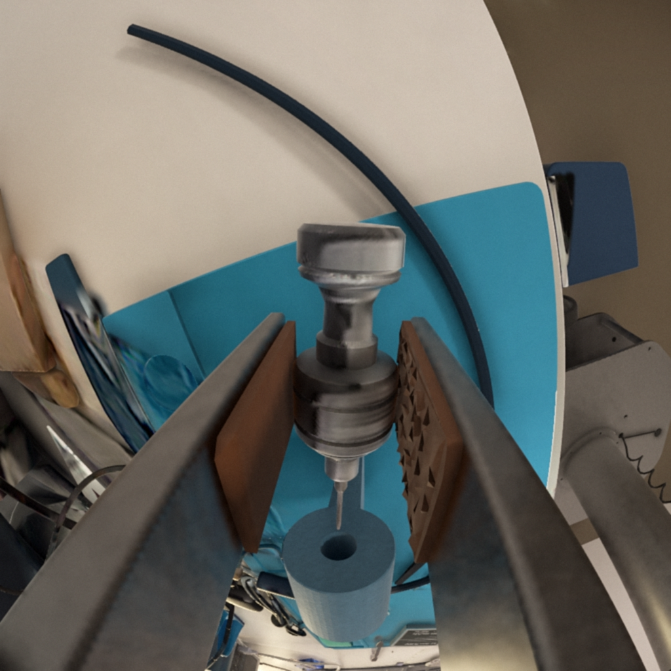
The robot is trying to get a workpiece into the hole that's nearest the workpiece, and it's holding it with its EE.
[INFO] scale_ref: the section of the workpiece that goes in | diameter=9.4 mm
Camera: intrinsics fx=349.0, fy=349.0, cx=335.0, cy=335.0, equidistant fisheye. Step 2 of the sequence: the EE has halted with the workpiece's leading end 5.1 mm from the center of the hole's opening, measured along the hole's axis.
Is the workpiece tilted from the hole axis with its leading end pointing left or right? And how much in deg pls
5 deg left
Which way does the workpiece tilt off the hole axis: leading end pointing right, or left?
Left
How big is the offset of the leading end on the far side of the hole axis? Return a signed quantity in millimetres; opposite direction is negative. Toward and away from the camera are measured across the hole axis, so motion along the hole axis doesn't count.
3.4
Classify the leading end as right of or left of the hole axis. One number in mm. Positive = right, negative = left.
0.4
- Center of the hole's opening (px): [338, 545]
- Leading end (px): [338, 529]
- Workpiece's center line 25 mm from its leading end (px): [341, 476]
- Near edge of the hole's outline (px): [339, 560]
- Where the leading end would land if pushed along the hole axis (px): [338, 537]
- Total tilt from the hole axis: 5 deg
